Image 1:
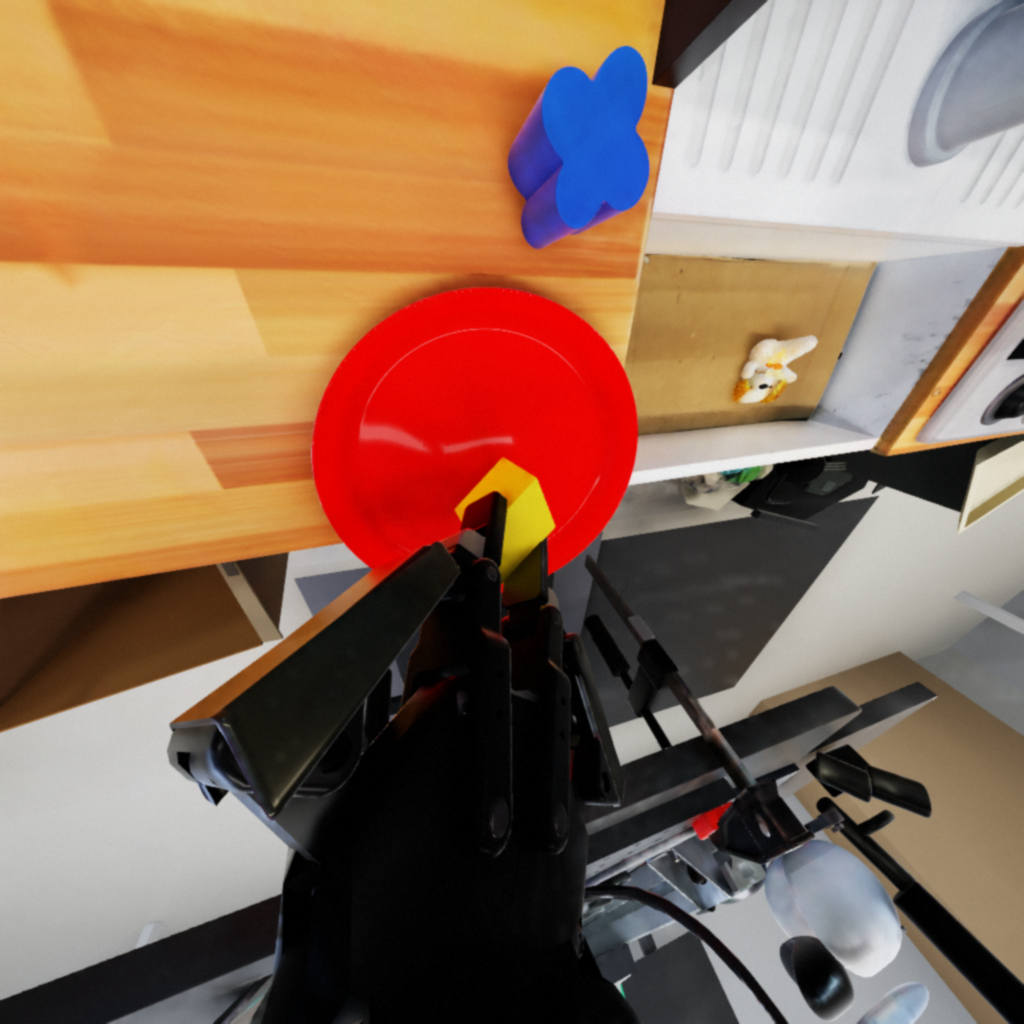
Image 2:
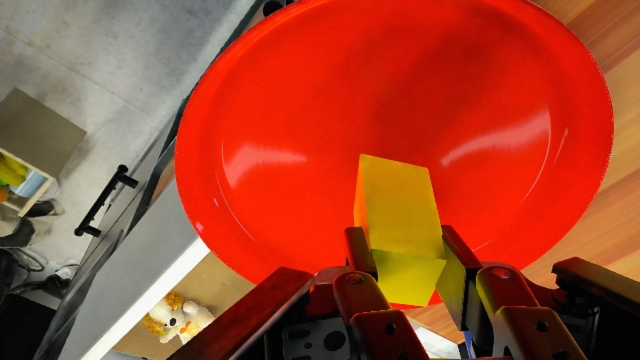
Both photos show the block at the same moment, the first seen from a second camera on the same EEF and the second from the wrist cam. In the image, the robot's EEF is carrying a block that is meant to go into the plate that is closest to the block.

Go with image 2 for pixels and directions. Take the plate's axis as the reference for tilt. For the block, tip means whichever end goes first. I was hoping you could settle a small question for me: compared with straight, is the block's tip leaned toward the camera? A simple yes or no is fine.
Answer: Yes
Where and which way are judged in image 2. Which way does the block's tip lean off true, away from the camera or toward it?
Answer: Toward
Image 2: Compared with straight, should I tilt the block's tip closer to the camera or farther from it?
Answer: Farther from the camera.
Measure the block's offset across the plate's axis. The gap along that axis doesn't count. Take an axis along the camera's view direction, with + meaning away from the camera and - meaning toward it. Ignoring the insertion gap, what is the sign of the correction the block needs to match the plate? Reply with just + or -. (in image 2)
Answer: +
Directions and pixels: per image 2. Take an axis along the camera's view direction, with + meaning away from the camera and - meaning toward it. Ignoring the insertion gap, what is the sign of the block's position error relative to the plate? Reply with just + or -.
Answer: -
